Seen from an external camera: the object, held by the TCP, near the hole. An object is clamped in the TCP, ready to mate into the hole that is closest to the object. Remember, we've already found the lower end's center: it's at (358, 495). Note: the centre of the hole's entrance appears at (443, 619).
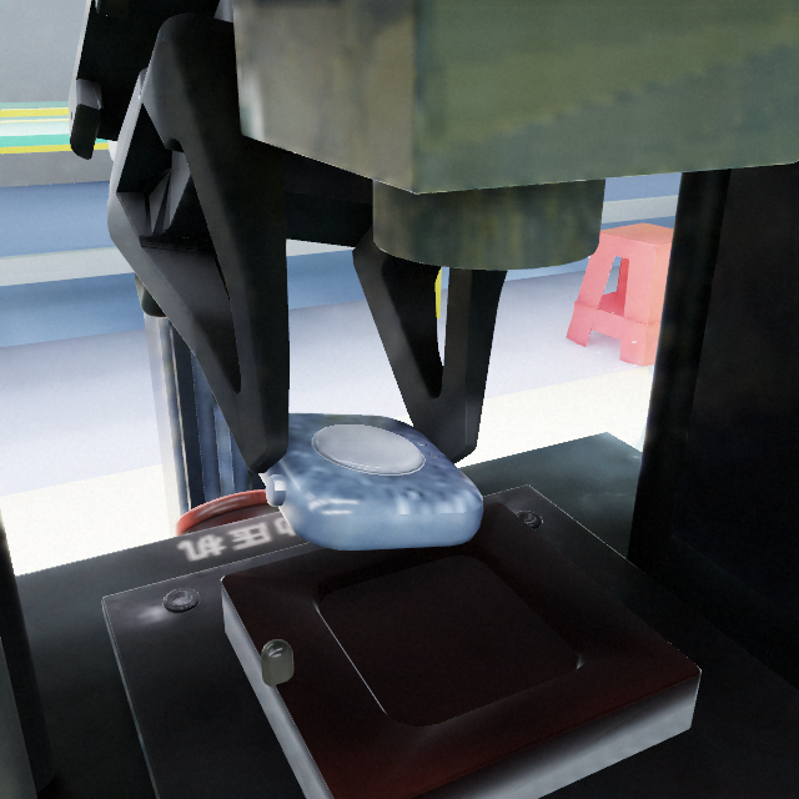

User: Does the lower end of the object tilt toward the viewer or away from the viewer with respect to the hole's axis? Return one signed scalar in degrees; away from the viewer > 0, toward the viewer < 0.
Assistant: -5
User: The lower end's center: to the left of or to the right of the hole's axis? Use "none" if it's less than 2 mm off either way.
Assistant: left
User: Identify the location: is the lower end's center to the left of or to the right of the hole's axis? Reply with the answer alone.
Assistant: left
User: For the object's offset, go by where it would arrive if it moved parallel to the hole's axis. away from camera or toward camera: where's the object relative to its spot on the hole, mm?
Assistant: toward camera, 1.8 mm
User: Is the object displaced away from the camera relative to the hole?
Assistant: No
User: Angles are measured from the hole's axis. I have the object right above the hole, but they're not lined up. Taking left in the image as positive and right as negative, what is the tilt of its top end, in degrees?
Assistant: -11°
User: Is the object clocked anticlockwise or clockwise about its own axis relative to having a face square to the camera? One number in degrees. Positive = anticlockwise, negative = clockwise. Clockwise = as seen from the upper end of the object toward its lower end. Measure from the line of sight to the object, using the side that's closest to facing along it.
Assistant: 27
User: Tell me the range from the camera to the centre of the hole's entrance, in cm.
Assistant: 19.0 cm
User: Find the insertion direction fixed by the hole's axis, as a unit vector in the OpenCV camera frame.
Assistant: [-0.01, 0.92, 0.40]
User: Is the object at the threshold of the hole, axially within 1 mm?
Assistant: no
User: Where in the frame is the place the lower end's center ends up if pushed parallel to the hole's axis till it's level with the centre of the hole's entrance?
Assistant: (360, 623)
